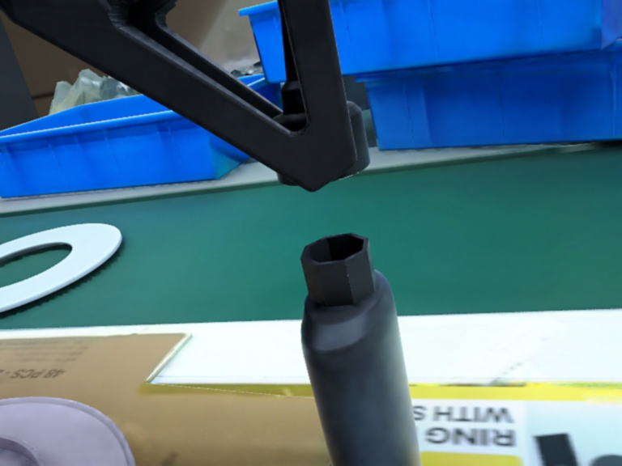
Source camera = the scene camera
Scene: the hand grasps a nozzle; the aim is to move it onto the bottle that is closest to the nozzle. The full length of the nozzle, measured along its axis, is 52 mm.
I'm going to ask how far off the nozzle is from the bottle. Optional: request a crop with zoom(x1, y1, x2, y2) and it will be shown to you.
zoom(260, 140, 420, 300)
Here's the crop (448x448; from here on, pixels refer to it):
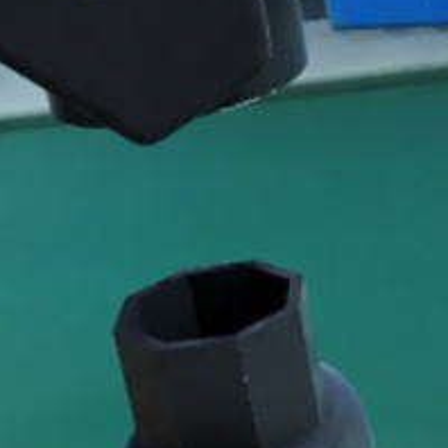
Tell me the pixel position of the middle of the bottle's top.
(208, 302)
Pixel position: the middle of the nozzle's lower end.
(179, 86)
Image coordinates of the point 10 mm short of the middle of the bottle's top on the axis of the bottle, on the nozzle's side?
(190, 215)
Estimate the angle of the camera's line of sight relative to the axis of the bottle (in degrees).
66°
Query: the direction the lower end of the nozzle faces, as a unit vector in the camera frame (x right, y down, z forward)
[0.21, 0.92, 0.34]
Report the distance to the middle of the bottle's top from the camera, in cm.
16.5 cm
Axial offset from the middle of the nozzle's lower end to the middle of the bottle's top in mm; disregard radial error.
23.5 mm
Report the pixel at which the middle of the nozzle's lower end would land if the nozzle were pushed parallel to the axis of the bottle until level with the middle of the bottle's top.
(222, 299)
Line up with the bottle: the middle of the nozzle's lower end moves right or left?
left
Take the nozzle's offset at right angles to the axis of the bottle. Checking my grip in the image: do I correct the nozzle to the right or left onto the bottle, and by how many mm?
Left, 1.5 mm
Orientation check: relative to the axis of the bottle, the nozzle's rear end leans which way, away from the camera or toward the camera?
away
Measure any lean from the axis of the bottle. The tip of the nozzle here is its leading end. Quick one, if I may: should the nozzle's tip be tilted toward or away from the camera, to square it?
Away
